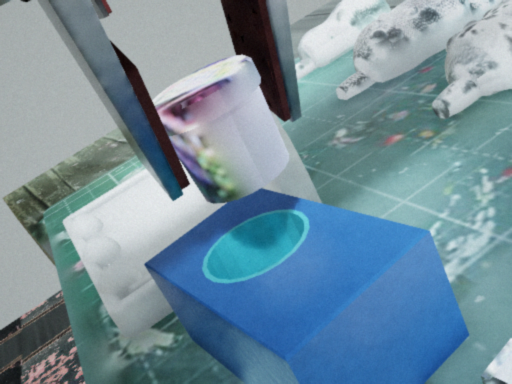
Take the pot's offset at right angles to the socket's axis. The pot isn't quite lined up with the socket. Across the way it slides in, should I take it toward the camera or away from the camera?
toward
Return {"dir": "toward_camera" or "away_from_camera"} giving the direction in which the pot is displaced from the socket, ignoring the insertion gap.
{"dir": "away_from_camera"}
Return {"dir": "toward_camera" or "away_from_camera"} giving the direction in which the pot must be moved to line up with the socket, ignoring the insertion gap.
{"dir": "toward_camera"}
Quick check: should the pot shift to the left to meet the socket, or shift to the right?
It should shift to the left.
